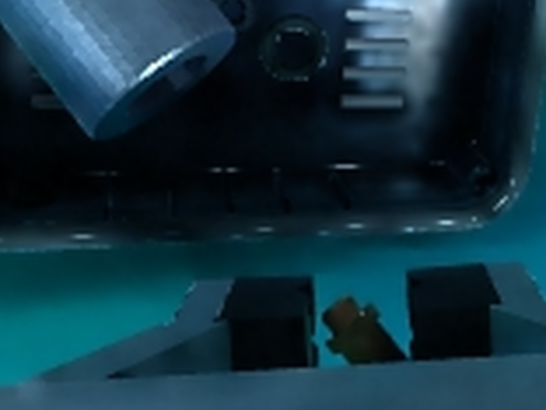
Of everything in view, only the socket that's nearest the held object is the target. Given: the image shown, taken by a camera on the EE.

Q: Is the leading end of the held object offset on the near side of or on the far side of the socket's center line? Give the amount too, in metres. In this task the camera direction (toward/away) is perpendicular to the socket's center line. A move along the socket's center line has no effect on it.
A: Far side, 0.0047 m
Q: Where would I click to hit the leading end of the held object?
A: (333, 304)
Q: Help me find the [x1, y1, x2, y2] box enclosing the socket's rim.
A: [125, 54, 206, 117]
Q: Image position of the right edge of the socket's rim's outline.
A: (207, 55)
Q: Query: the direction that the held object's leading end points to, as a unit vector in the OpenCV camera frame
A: [-0.64, -0.76, 0.13]
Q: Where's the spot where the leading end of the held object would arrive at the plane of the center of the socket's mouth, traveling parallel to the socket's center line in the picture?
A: (168, 94)
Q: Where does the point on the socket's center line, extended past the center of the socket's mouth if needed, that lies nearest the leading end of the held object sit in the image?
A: (339, 304)
